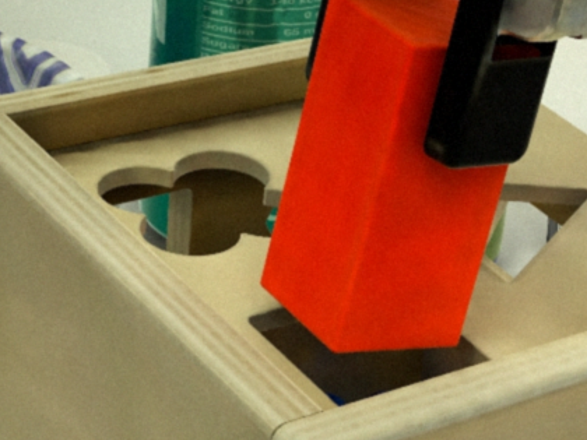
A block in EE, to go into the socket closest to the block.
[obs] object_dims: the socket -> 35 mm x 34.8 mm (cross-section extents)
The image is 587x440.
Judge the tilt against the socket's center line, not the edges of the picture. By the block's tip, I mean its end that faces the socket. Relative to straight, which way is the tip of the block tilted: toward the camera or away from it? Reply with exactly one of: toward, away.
toward
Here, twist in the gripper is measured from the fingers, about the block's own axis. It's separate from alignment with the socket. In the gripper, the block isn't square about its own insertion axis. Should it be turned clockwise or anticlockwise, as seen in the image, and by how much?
anticlockwise, 10°
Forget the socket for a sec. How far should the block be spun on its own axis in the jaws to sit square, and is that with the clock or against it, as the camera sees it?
10 degrees against the clock
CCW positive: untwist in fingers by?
+10°
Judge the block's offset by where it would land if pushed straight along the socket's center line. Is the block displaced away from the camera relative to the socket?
Yes
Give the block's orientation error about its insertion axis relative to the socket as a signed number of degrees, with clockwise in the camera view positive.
3°
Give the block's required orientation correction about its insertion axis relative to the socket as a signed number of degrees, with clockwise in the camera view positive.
-3°
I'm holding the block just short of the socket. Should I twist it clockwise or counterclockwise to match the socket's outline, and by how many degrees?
Counterclockwise, 3 degrees.
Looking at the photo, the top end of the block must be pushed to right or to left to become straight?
left
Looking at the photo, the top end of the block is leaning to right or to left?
right
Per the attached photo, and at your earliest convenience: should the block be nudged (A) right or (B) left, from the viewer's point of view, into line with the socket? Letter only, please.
A
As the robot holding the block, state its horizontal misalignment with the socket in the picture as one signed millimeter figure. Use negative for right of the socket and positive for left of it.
+3 mm
